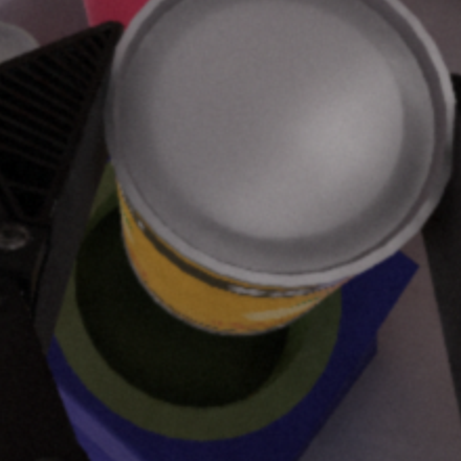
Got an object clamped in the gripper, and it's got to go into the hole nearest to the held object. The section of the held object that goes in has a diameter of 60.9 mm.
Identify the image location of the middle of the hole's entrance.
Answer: (195, 279)

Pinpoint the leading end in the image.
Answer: (234, 218)

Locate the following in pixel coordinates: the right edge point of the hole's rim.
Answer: (313, 282)

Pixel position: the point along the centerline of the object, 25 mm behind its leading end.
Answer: (242, 196)

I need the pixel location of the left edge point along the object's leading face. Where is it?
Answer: (120, 217)

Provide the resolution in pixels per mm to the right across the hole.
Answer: 3.7

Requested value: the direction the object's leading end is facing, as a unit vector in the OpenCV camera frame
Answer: [0.02, 0.36, 0.93]

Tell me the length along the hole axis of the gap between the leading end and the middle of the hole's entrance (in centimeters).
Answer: 0.59

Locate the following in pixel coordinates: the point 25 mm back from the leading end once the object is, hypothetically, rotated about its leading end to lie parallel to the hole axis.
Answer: (258, 187)

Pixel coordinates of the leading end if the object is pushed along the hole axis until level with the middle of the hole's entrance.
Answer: (229, 224)

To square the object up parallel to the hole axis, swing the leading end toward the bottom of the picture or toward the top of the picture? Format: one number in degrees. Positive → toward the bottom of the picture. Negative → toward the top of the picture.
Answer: 6

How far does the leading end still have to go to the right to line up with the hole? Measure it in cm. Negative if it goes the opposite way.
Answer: -0.99

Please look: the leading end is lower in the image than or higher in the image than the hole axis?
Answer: Higher

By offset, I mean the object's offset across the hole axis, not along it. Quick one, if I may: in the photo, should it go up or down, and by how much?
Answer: Down, 15.3 mm

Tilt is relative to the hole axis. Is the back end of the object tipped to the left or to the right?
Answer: left
